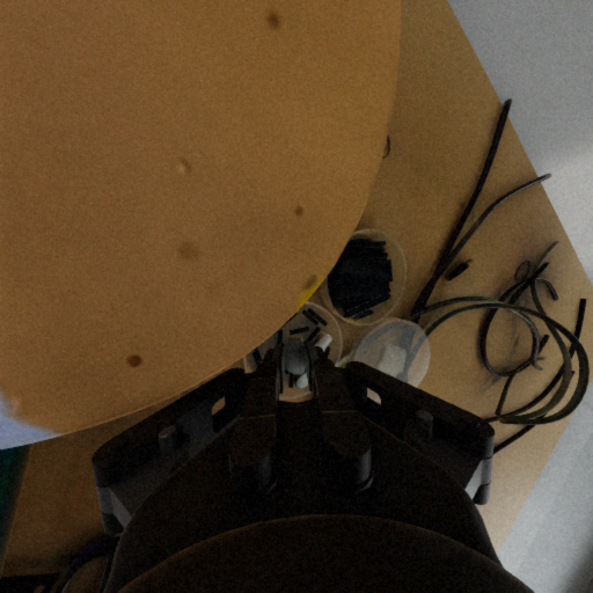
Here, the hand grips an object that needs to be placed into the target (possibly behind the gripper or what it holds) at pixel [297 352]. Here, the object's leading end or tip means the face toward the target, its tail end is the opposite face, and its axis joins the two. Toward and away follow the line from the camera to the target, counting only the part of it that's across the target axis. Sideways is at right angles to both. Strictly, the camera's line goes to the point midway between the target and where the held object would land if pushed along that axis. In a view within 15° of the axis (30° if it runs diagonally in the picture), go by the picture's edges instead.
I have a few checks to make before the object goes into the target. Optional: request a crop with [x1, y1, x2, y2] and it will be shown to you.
[200, 260, 370, 430]
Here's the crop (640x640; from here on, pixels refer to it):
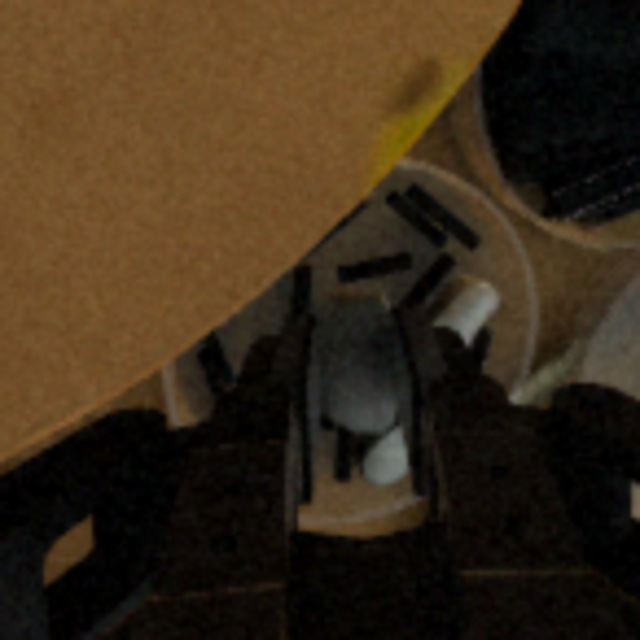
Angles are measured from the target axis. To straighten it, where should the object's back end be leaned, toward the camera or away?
It should be leaned away from the camera.
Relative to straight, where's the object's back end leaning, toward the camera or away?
It's leaning toward the camera.
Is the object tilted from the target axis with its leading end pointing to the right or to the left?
right
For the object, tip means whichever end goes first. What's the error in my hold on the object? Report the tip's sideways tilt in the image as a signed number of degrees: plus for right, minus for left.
11.0°
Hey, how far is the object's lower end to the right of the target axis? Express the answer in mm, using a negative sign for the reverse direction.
-2.9
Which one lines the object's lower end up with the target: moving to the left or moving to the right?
right
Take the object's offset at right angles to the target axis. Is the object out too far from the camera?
No
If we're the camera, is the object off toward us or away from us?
toward us
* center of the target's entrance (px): (367, 348)
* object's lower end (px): (355, 353)
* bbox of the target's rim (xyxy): [172, 167, 532, 519]
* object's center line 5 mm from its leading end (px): (356, 363)
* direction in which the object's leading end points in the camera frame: [-0.03, -0.09, 1.00]
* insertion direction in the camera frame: [-0.31, -0.16, 0.94]
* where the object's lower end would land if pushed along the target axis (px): (351, 347)
